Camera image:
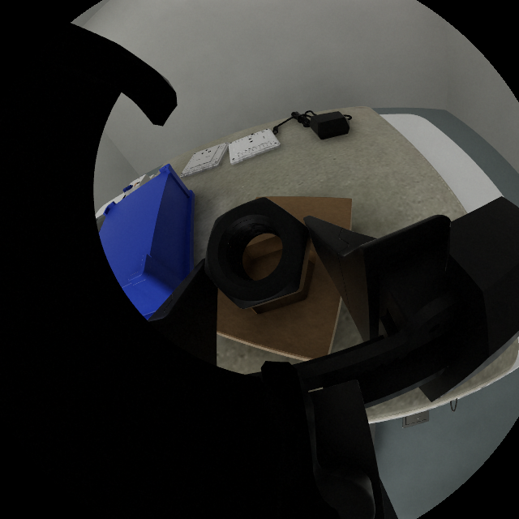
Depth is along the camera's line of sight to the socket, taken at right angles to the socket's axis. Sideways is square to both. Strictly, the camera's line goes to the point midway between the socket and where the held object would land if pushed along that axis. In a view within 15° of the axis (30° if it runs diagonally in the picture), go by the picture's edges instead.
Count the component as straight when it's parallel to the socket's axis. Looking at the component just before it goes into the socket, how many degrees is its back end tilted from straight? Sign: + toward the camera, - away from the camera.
+22°
